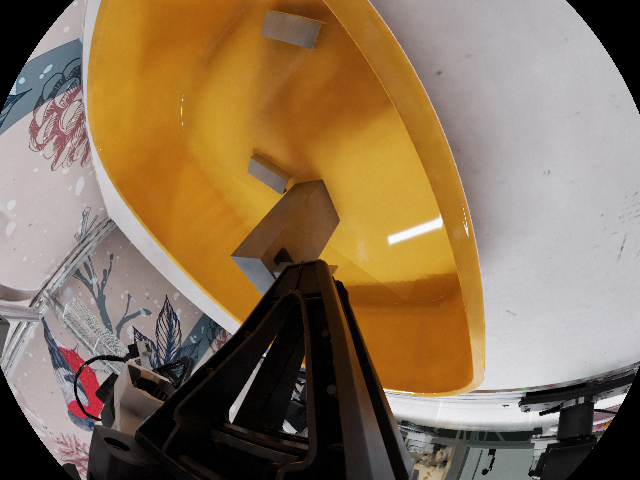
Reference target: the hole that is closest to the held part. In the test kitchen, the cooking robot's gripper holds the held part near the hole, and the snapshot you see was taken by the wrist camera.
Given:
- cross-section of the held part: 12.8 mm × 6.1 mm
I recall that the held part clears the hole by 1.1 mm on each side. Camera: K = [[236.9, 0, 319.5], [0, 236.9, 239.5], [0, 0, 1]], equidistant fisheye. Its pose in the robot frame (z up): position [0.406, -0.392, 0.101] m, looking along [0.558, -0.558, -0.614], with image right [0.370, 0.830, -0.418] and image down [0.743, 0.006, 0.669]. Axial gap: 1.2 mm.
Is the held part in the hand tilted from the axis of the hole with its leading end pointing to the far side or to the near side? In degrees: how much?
1 degree to the near side
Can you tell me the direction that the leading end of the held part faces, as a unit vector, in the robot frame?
[-0.01, -1.00, 0.02]
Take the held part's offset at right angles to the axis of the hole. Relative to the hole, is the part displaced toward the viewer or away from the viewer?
Toward the viewer
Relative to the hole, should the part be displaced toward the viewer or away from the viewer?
Away from the viewer
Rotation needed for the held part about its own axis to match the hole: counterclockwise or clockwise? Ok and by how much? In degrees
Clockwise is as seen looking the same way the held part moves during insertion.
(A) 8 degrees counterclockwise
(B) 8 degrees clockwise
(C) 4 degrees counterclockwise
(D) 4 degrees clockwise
A
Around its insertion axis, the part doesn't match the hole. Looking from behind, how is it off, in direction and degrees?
Clockwise by 8°
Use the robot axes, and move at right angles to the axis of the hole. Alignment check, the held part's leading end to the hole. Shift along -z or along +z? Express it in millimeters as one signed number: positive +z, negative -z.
-6.2
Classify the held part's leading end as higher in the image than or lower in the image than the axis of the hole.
lower
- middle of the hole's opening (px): (286, 265)
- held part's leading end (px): (283, 278)
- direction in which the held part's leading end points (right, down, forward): [-0.84, 0.01, 0.54]
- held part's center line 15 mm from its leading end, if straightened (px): (312, 282)
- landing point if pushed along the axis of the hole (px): (280, 278)
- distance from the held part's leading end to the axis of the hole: 6.3 mm
